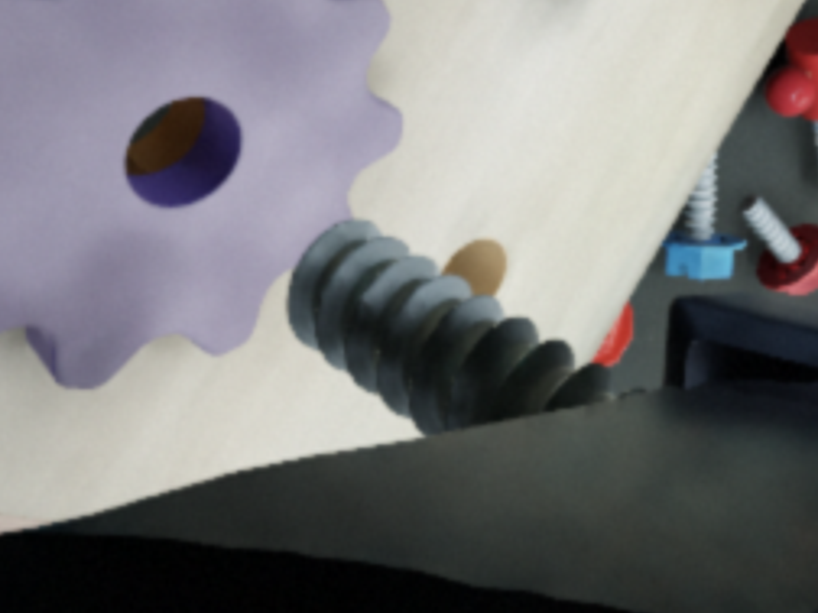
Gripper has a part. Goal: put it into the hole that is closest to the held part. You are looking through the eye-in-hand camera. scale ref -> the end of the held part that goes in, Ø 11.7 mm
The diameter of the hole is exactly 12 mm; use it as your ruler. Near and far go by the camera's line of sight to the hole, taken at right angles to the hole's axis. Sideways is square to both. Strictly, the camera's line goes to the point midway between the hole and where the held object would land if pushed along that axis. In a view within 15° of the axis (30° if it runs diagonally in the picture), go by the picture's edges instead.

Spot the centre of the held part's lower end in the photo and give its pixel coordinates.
[331, 268]
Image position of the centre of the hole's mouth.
[185, 153]
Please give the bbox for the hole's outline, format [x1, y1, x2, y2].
[125, 98, 241, 207]
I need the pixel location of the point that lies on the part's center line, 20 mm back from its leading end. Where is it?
[483, 371]
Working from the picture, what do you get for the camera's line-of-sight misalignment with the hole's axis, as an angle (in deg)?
34 deg
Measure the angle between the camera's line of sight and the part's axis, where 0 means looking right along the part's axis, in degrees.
46 deg
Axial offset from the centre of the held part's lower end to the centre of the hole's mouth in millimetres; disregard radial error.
24.4 mm
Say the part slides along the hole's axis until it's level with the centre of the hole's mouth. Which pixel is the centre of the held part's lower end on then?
[208, 166]
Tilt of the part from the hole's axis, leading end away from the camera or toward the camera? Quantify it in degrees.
Toward, 3 deg
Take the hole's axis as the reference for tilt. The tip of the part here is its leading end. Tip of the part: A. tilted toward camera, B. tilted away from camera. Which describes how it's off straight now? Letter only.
A
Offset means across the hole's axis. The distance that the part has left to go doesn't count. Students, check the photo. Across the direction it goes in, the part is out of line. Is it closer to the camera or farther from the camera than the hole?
Farther
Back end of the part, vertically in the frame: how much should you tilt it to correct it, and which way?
4°, down
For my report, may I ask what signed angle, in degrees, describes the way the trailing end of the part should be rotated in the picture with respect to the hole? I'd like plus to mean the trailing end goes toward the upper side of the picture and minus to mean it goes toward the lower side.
-4°
